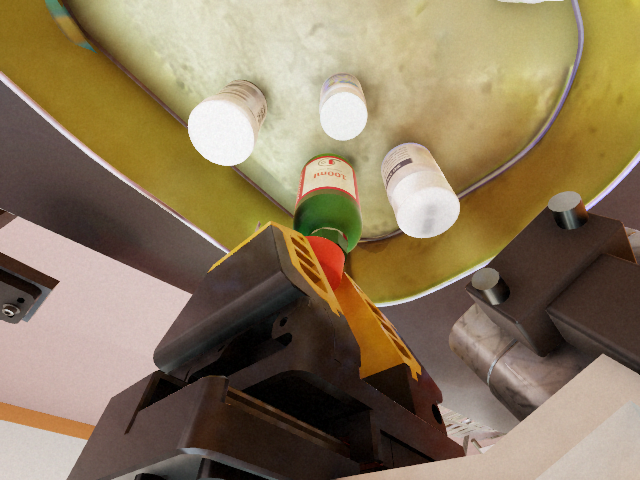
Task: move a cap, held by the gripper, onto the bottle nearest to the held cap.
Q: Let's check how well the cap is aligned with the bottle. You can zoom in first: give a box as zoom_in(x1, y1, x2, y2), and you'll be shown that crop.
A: zoom_in(260, 170, 360, 270)
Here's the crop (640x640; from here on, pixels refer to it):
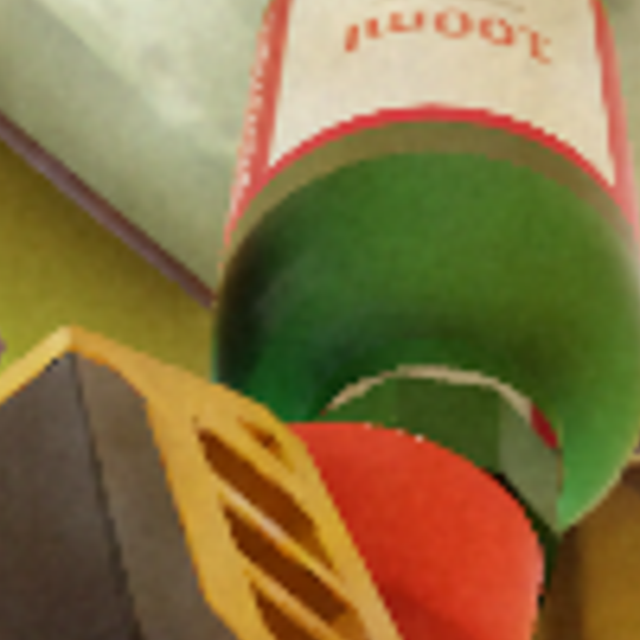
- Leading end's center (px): (365, 544)
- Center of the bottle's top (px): (422, 562)
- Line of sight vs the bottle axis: 42°
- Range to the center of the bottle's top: 15.9 cm
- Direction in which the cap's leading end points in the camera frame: [0.19, -0.71, 0.68]
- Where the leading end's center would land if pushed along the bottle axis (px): (367, 503)
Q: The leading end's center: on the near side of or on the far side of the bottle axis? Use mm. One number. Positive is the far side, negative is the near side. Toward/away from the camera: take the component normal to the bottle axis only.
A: -6
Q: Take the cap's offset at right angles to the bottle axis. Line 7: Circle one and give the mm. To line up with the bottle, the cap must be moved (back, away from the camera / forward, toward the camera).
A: Back, away from the camera, 6 mm
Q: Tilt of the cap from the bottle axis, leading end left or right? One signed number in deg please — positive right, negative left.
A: +9
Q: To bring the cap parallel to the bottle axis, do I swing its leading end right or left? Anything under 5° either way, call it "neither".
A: Left
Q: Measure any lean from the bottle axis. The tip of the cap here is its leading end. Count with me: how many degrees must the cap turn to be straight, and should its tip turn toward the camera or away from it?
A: 8 degrees, away from the camera.
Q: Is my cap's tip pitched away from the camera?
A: No.
